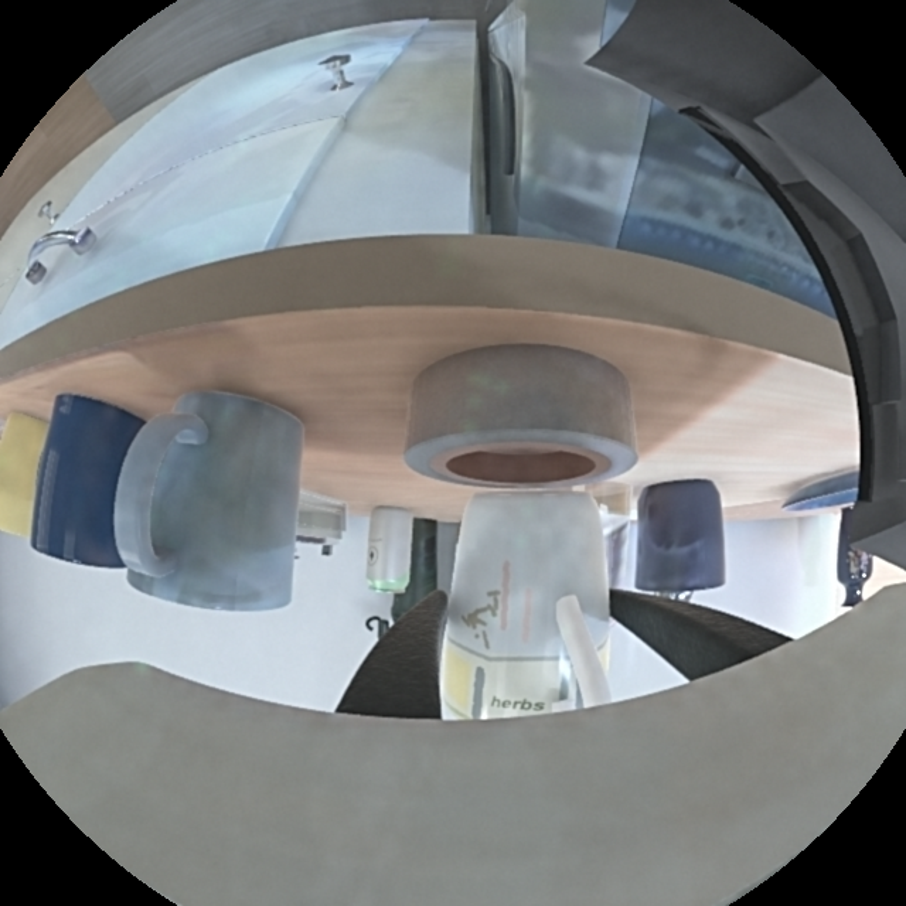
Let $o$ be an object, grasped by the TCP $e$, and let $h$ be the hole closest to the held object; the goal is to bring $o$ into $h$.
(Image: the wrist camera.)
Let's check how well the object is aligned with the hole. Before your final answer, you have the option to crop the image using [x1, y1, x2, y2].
[390, 420, 870, 900]
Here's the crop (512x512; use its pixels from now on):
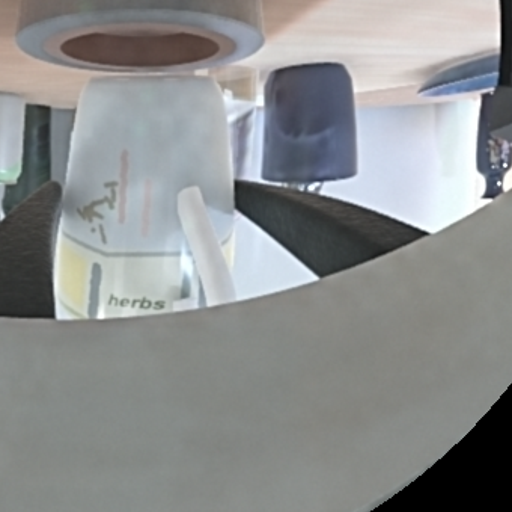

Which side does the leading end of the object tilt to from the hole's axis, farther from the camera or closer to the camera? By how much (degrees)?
12 deg closer

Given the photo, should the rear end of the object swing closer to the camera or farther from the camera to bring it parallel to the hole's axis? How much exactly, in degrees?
12 deg closer

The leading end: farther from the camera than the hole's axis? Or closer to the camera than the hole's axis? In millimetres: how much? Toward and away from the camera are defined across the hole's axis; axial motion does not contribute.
Hard to tell from this view: somewhere between 4.0 mm farther and 15.0 mm farther. A closer look or another angle would help.

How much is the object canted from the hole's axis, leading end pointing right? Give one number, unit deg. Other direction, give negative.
0

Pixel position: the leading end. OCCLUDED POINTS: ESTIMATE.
(151, 76)

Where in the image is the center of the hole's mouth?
(139, 52)

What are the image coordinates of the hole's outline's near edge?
(138, 29)

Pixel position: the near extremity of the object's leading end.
(153, 80)

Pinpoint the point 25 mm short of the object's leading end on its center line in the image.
(150, 143)

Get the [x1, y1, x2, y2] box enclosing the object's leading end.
[88, 74, 215, 80]

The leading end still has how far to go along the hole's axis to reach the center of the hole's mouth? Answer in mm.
7.7 mm

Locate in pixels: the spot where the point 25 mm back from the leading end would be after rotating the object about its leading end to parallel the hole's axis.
(150, 145)

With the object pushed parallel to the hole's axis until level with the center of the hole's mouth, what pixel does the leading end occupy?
(151, 56)
